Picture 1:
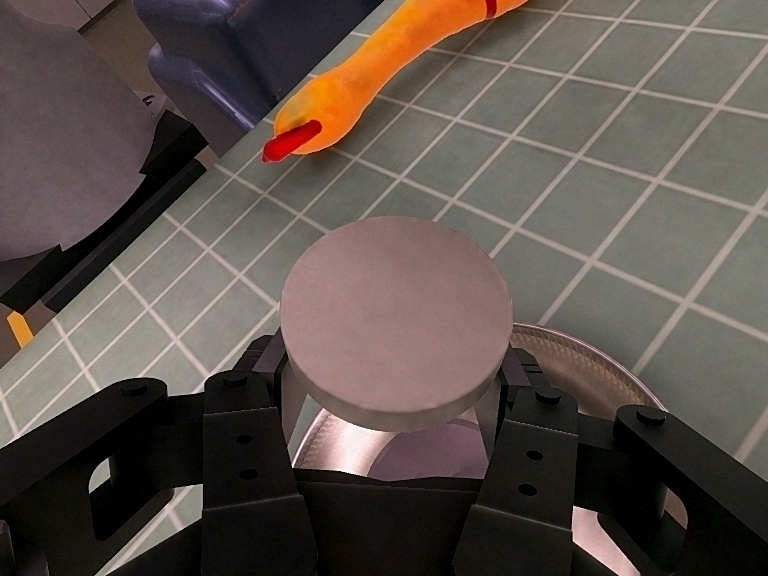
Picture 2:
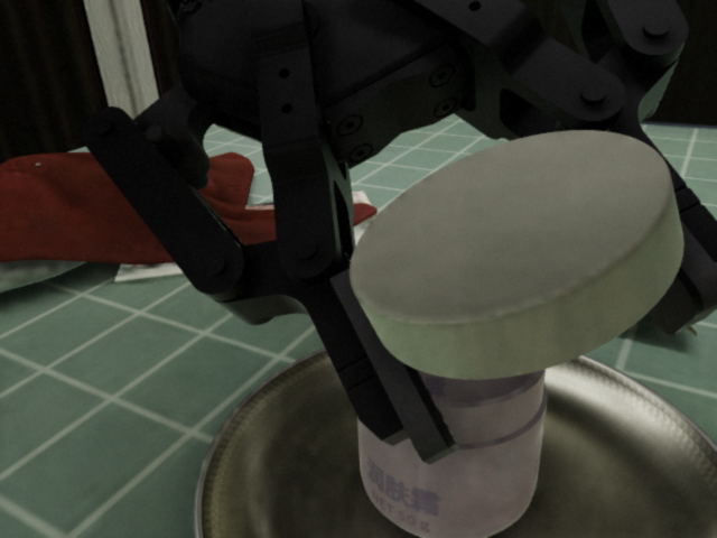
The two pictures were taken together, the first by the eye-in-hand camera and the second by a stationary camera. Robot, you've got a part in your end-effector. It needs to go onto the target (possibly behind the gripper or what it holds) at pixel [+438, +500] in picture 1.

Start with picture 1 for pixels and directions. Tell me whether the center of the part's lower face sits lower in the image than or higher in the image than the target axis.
Higher
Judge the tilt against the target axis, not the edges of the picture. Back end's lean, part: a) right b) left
a
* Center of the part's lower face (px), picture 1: [395, 327]
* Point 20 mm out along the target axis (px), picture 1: [412, 477]
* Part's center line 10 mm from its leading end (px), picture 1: [396, 305]
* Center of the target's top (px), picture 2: [450, 347]
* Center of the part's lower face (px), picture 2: [513, 266]
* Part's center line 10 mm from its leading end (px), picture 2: [495, 219]
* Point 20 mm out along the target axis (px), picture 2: [453, 275]
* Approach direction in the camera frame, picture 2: [0.04, 0.89, 0.45]
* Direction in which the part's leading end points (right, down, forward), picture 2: [0.42, 0.77, 0.47]
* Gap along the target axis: 37 mm
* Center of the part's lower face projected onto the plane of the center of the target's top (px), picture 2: [500, 431]
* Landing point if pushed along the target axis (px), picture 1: [440, 390]
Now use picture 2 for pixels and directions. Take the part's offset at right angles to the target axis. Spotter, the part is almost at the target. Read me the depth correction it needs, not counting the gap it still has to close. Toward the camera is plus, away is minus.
-29 mm
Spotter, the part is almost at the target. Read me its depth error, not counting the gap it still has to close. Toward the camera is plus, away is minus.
+29 mm
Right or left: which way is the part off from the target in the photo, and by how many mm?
Right, 12 mm
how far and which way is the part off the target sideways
12 mm right
